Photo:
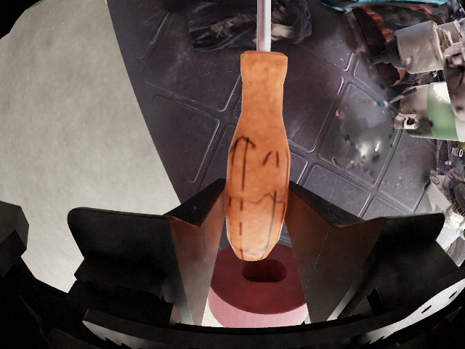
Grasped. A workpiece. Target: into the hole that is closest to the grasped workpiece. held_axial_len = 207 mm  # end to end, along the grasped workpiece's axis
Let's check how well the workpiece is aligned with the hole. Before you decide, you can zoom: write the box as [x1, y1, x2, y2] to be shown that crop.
[130, 20, 410, 300]
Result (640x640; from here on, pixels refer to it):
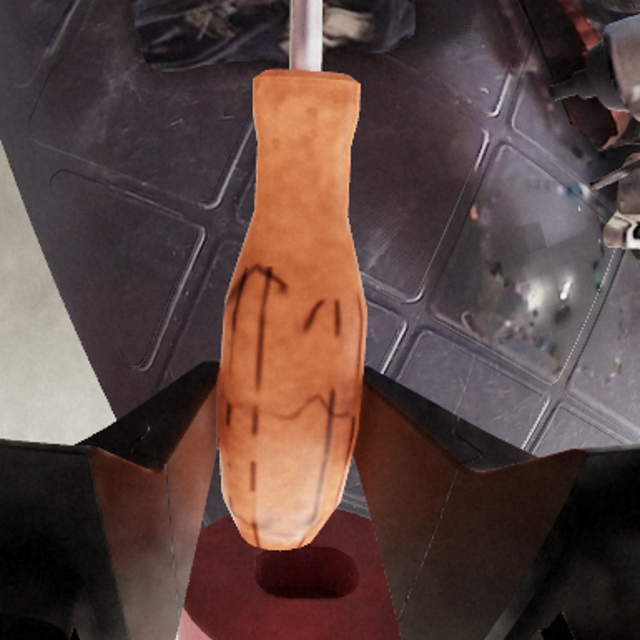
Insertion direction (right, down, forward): [-0.04, 0.97, 0.26]
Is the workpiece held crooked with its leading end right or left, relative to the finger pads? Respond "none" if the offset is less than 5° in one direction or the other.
none
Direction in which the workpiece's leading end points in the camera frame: [-0.01, 0.91, 0.42]
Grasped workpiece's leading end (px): (276, 536)
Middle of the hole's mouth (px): (306, 570)
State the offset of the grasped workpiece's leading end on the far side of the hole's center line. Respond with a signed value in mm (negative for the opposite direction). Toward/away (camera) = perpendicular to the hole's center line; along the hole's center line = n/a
-9.1
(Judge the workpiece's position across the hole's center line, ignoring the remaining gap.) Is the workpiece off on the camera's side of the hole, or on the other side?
the camera's side
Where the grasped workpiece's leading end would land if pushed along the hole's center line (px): (271, 586)
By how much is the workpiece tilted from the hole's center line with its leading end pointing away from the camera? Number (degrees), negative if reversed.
10
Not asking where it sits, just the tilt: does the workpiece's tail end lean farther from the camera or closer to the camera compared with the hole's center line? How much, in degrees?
Closer, 10°
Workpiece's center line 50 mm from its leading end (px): (291, 369)
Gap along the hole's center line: 18.6 mm
